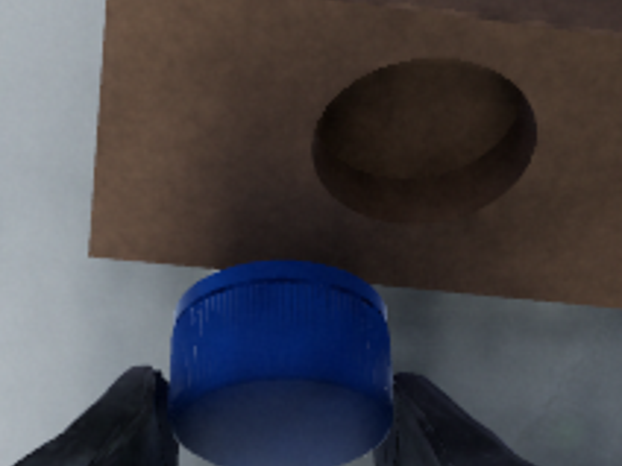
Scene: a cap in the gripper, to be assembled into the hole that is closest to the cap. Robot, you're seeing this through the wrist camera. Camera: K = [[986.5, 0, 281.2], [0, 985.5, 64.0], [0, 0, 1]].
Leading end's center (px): (280,320)
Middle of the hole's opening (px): (423,147)
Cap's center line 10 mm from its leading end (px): (281,388)
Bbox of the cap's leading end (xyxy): [174, 260, 386, 372]
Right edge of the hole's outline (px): (537,136)
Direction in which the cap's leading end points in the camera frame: [-0.01, -0.70, 0.71]
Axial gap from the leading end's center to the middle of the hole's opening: 12 mm
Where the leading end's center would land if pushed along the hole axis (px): (279,252)
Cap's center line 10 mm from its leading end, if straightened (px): (281,384)
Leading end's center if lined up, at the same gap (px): (436,213)
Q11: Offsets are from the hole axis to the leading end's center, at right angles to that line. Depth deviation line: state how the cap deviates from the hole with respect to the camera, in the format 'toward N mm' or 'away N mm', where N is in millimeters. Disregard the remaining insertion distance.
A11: away 19 mm
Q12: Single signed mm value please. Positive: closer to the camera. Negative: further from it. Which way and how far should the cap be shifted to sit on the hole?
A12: 19
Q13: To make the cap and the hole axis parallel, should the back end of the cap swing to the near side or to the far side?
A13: Near side
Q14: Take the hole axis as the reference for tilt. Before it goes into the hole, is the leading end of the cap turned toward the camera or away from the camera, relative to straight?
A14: toward
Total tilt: 7°
